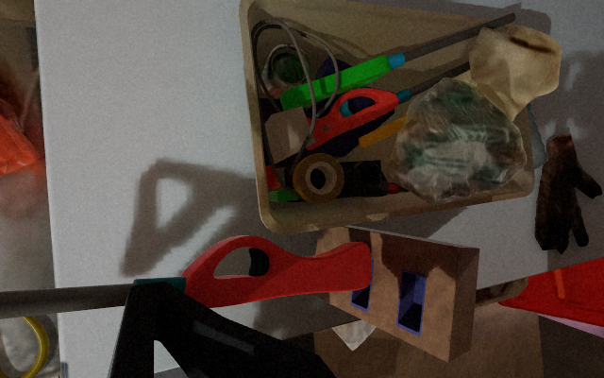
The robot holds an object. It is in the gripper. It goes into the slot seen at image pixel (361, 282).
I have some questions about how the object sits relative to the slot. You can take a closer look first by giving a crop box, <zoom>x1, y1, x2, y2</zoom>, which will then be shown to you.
<zoom>200, 158, 420, 378</zoom>
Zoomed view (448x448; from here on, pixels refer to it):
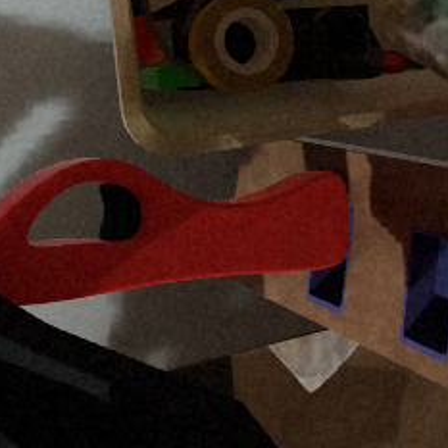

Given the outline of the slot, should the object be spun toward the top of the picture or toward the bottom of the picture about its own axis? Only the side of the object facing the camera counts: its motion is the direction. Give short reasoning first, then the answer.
Across its leading end, its midline runs from (334, 189) to (336, 243)
Matched to the slot, that would run from (338, 190) to (332, 242)
So it's rolled about 10° toward the top of the picture
So: down

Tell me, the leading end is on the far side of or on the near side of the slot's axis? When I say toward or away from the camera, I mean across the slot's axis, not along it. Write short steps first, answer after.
Leading end at (335, 216), slot at (329, 254)
Gap along the axis ≈ 0.2 mm
Pushed straight in, it lands at (335, 216)
Its miss has a component of 10.8 px to the near side
Scale that way ≈ 2.01 px/mm
Offset = 10.8 / 2.01 = 5.4 mm
So: near side

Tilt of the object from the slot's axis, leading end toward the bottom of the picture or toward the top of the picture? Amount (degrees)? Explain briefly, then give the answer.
Leading end at (335, 216)
50 mm back along its center line: (247, 221)
If it were straight, that would be at (246, 219)
The difference has a component of 1.8 px toward the bottom of the picture
At about 3.0 px/mm, that's 1.8 / 3.0 = 0.6 mm
Its back end leans asin(0.6 / 50) = 1° that way, so its leading end points toward the top of the picture
So: up, 1°

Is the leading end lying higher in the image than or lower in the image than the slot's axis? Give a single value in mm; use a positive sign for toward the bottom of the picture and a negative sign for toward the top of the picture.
-14.5

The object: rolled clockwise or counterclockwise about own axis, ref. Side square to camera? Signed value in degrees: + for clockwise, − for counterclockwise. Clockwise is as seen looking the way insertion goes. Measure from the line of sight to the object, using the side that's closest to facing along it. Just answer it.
+6
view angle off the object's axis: 37°
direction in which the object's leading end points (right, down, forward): [0.76, 0.14, 0.64]
